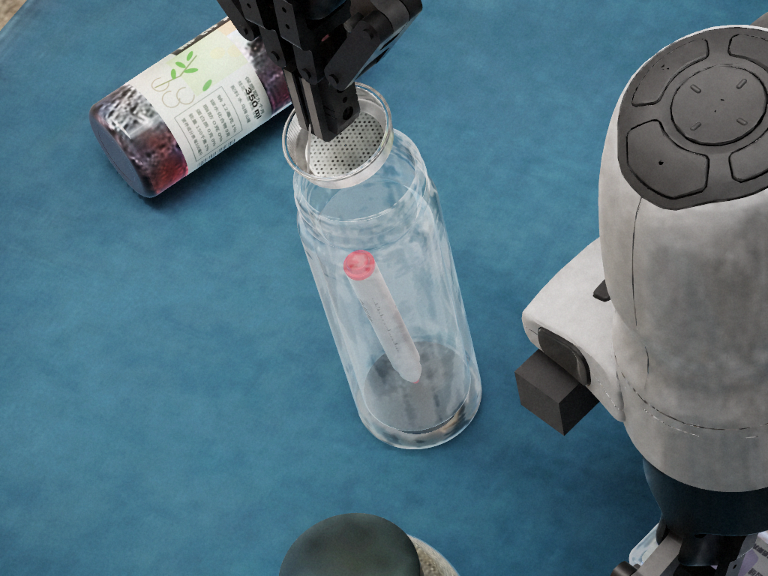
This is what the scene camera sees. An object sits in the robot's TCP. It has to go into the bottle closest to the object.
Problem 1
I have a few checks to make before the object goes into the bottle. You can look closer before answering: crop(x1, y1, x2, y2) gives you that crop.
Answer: crop(260, 100, 460, 300)
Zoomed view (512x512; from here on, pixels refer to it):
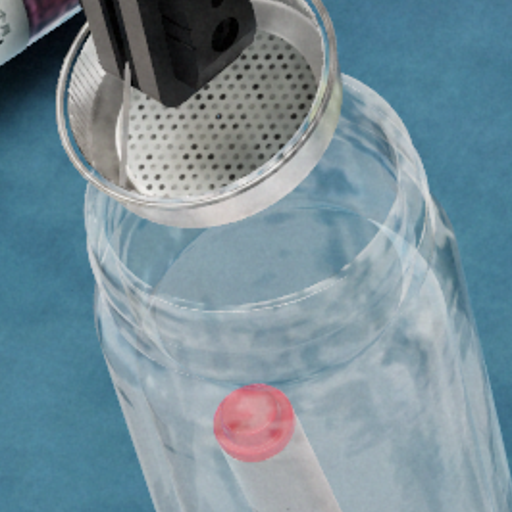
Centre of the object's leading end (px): [219, 117]
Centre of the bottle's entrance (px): [248, 184]
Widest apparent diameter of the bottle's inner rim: 304 px
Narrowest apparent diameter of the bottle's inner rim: 225 px
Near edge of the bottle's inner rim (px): [279, 296]
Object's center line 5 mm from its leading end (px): [210, 103]
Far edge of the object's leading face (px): [189, 20]
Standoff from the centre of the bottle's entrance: 13.7 mm
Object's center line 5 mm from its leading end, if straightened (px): [214, 99]
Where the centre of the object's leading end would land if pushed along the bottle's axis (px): [234, 168]
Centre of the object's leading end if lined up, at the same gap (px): [234, 134]
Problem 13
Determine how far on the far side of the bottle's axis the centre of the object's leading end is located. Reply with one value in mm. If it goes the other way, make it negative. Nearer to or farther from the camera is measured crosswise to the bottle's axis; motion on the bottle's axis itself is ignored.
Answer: 4.6
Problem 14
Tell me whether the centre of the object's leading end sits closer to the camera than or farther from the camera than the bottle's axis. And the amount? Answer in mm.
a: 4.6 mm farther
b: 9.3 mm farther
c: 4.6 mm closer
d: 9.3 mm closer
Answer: a
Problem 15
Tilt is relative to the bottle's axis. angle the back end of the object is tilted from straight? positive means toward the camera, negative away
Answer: +8°
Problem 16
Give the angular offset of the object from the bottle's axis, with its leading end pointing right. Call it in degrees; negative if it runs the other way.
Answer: 10
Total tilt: 13 deg
